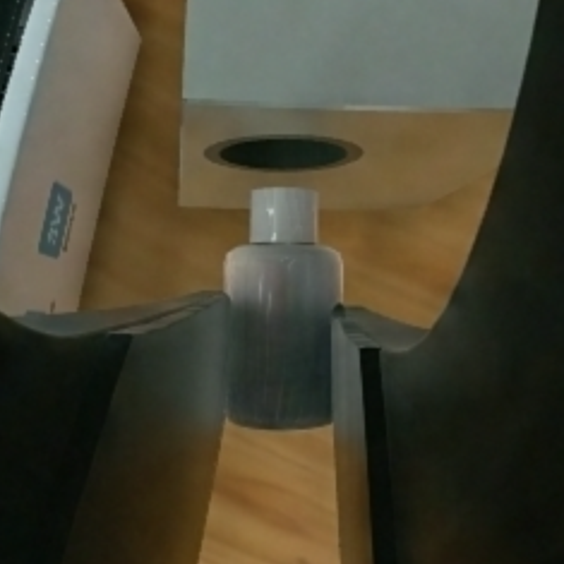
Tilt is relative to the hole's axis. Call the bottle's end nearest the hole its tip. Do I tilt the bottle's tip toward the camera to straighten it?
No.

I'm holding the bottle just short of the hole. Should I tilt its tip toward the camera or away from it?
Away from the camera.

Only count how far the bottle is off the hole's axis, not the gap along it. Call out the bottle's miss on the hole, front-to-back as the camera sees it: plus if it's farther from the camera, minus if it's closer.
+4 mm

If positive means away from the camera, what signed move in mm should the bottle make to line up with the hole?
-4 mm
